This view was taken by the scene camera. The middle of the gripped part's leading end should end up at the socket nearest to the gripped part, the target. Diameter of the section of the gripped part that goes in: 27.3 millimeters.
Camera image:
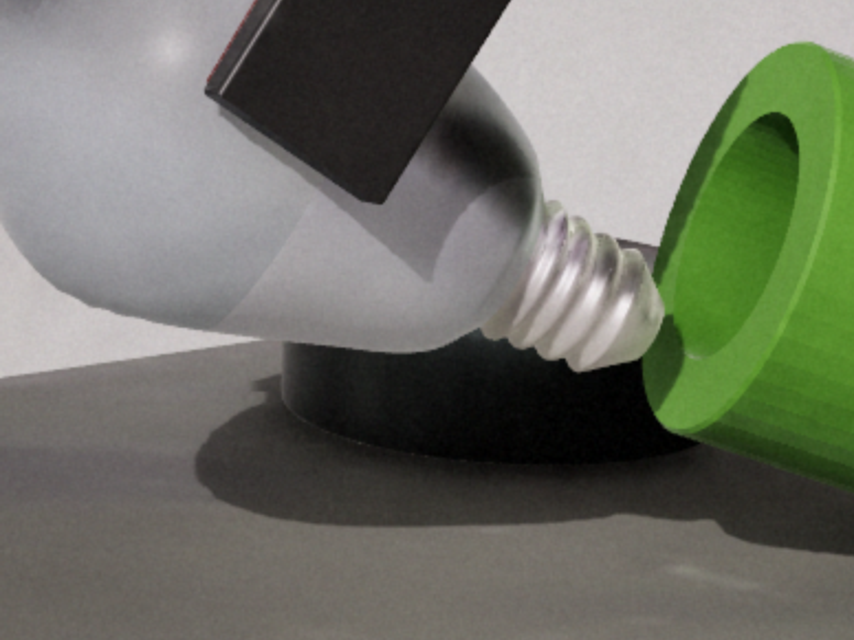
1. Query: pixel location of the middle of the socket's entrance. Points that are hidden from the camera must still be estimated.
x=735, y=235
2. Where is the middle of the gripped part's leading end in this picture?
x=653, y=334
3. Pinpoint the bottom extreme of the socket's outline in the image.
x=691, y=360
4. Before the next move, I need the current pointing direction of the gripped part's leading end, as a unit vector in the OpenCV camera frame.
[0.83, 0.42, 0.36]
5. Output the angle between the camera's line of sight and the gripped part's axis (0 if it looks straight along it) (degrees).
70°
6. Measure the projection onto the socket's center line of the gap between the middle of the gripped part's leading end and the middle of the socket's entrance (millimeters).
6 mm
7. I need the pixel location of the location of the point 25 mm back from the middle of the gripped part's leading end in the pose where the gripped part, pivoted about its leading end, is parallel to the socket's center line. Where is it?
x=465, y=269
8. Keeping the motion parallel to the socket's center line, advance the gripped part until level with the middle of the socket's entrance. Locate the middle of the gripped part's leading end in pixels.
x=698, y=349
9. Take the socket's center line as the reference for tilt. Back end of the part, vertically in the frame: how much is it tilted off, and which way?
8°, up
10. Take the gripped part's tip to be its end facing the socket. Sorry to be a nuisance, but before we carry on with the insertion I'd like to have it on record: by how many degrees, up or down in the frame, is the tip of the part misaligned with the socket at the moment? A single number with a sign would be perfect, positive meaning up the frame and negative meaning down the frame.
-8°
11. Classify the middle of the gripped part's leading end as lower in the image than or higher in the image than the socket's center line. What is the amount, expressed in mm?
lower, 14 mm
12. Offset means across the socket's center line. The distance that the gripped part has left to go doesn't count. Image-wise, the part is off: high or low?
Low
